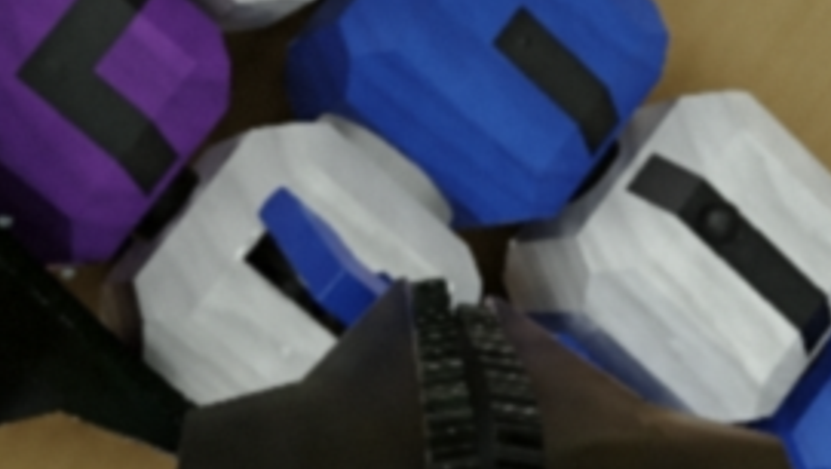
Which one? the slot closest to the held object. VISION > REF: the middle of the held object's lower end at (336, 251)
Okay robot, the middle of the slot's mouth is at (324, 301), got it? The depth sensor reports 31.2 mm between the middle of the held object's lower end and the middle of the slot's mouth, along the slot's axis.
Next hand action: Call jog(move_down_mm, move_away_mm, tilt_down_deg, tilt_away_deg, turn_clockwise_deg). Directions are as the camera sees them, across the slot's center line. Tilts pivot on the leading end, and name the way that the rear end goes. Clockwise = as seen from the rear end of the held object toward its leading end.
jog(4.1, 7.8, -20, 4, 2)
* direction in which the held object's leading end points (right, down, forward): [-0.27, -0.42, 0.86]
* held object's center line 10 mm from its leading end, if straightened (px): (376, 246)
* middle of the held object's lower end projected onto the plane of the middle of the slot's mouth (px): (239, 264)
